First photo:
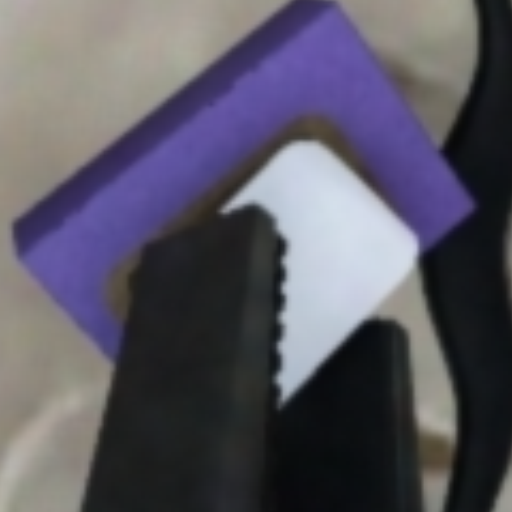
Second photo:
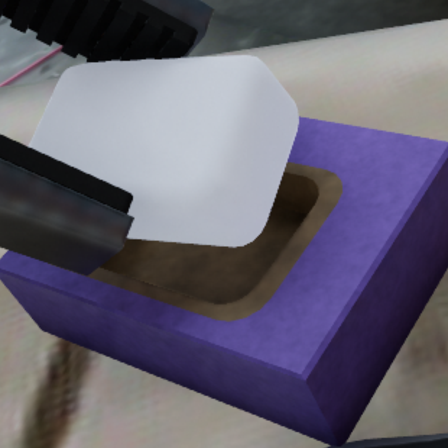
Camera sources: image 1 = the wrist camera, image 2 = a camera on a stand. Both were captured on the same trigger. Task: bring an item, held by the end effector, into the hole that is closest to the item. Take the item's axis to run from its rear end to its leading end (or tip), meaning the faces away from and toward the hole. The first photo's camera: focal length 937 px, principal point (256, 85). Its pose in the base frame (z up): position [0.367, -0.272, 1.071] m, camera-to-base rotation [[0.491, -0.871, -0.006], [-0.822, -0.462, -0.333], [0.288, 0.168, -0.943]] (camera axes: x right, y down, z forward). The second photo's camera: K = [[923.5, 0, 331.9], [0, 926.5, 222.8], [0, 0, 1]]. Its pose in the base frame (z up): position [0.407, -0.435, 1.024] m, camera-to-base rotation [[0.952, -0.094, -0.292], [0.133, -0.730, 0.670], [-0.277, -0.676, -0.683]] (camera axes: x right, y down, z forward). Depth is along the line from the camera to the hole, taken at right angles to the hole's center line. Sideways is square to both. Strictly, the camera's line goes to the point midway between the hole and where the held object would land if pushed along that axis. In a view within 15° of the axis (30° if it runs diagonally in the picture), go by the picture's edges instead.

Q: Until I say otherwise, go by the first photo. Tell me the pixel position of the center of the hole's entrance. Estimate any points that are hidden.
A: (260, 260)
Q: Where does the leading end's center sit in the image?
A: (255, 257)
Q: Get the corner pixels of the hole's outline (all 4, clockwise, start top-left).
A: (113, 283), (309, 122), (394, 238), (211, 394)
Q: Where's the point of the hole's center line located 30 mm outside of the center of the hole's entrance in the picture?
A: (324, 335)
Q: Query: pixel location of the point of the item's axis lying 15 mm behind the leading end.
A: (298, 311)
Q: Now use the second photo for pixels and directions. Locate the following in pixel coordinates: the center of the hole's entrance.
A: (185, 217)
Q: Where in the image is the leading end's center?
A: (183, 174)
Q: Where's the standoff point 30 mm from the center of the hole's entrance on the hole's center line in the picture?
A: (102, 69)
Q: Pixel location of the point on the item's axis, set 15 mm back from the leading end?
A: (128, 123)
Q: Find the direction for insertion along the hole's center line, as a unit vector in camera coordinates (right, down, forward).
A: [0.28, 0.68, 0.68]
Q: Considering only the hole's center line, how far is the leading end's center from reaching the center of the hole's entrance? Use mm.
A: 5.9 mm
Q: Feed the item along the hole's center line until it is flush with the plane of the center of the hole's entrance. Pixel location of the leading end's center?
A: (197, 200)
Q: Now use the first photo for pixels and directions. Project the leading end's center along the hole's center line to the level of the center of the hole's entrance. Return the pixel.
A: (245, 244)
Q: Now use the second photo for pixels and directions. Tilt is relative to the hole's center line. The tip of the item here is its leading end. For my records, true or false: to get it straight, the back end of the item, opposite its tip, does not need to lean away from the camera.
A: False
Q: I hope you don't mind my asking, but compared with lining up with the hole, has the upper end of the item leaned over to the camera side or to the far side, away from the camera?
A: Camera side
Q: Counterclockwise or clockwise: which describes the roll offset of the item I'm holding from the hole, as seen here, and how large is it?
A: Counterclockwise, 9°.
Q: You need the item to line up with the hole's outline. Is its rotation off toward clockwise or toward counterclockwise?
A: It's off toward counterclockwise.
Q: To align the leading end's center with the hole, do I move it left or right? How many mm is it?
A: left, 3.0 mm
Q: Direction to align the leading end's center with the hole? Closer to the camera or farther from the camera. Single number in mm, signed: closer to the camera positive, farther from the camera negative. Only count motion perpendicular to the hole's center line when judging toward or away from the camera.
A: 2.3
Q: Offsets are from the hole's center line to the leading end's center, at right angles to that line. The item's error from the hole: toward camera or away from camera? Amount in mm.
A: Away from camera, 2.3 mm.
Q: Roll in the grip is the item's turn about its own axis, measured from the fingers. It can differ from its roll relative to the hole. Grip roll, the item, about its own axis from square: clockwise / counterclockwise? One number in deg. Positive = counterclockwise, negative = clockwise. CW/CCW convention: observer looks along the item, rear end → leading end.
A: -1
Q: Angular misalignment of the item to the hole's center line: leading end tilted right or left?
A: right
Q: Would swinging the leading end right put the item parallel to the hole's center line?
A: no
